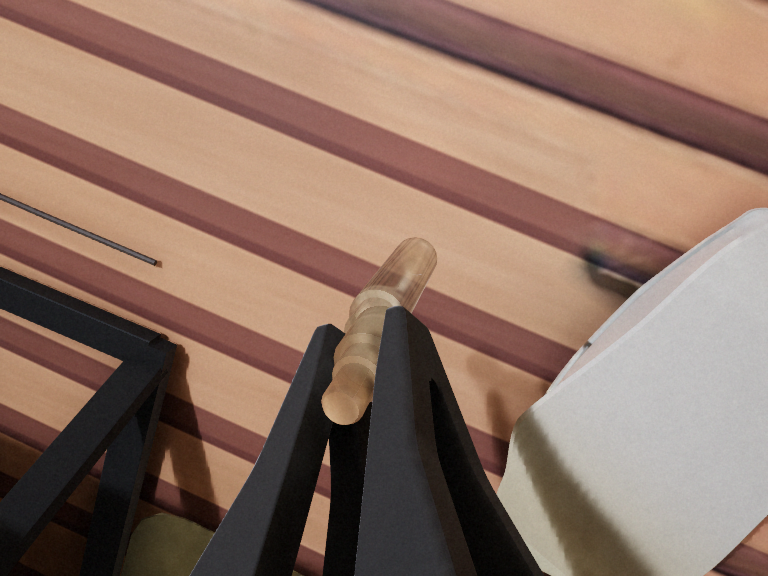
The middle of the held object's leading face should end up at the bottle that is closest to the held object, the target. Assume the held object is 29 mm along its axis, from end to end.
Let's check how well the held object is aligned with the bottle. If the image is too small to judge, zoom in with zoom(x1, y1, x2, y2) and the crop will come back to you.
zoom(300, 300, 460, 460)
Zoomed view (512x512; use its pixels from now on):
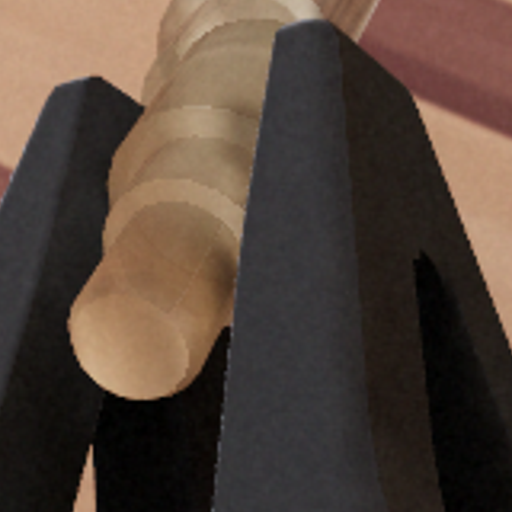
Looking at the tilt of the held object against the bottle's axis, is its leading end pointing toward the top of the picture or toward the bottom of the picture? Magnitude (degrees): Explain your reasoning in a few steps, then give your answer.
Leading end at (269, 112)
20 mm back along its center line: (178, 264)
If it were straight, that would be at (195, 234)
The difference has a component of 32.6 px toward the bottom of the picture
At about 15.5 px/mm, that's 32.6 / 15.5 = 2.1 mm
Its back end leans asin(2.1 / 20) = 6° that way, so its leading end points toward the top of the picture
So: 6° up
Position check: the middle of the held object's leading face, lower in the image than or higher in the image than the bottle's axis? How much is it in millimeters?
1.6 mm higher
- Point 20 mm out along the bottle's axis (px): (134, 223)
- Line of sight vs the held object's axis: 31°
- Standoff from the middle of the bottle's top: 4.0 mm
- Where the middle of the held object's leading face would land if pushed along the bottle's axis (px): (281, 91)
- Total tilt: 7°
